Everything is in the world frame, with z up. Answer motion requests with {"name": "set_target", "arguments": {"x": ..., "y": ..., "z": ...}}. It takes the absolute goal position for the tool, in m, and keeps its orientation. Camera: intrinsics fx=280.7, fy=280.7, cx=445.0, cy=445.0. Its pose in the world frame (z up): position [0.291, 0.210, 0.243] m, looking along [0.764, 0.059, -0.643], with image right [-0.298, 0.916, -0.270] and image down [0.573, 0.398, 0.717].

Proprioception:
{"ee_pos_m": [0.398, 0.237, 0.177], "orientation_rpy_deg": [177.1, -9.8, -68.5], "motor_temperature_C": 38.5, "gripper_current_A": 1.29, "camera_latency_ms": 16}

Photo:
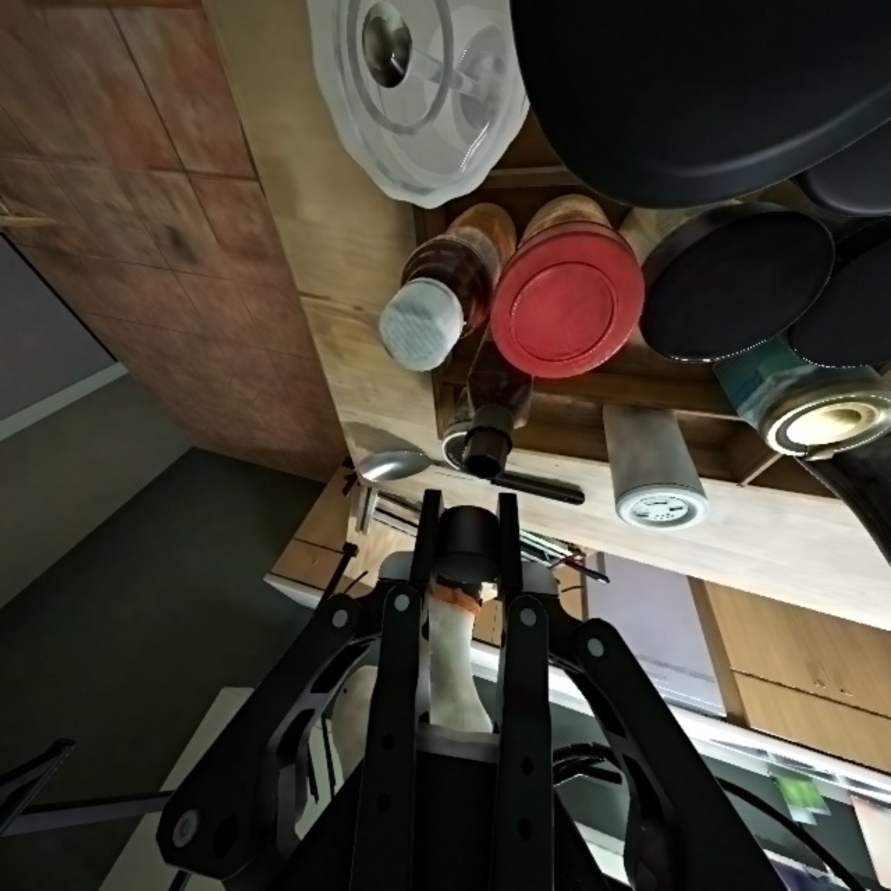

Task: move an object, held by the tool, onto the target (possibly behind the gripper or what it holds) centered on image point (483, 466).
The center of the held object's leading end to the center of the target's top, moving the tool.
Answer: {"name": "set_target", "arguments": {"x": 0.398, "y": 0.237, "z": 0.145}}
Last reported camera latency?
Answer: 16 ms
